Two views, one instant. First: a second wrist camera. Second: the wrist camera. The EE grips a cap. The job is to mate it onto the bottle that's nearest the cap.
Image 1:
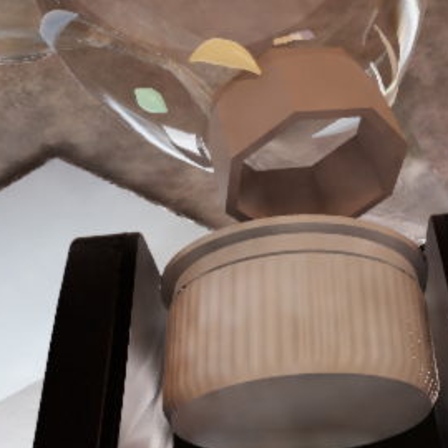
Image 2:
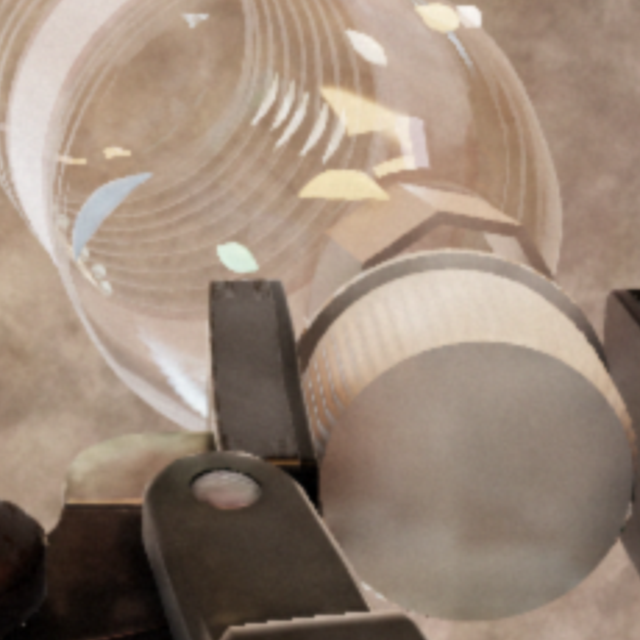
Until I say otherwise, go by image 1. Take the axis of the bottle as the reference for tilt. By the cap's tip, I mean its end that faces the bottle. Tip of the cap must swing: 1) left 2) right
1
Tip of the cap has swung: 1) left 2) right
2
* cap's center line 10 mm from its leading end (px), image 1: [301, 367]
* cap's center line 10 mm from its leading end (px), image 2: [464, 452]
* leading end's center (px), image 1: [297, 283]
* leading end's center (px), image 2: [444, 399]
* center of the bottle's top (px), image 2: [455, 325]
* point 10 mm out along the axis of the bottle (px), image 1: [341, 239]
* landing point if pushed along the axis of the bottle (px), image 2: [396, 355]
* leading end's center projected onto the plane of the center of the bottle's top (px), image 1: [271, 204]
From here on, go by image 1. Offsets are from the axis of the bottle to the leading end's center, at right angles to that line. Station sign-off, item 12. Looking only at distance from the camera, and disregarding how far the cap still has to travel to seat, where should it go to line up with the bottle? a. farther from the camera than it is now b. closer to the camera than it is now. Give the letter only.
b
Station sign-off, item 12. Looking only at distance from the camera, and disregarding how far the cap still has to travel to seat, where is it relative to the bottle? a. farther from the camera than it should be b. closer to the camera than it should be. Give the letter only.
a
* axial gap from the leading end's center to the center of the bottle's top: 12.4 mm
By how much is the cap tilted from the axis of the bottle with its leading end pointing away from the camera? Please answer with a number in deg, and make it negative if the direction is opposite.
-4
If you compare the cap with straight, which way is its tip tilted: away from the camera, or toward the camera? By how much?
Toward the camera, 4 degrees
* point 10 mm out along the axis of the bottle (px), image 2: [496, 358]
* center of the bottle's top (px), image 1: [317, 178]
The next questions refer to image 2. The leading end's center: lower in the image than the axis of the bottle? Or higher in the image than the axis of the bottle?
lower
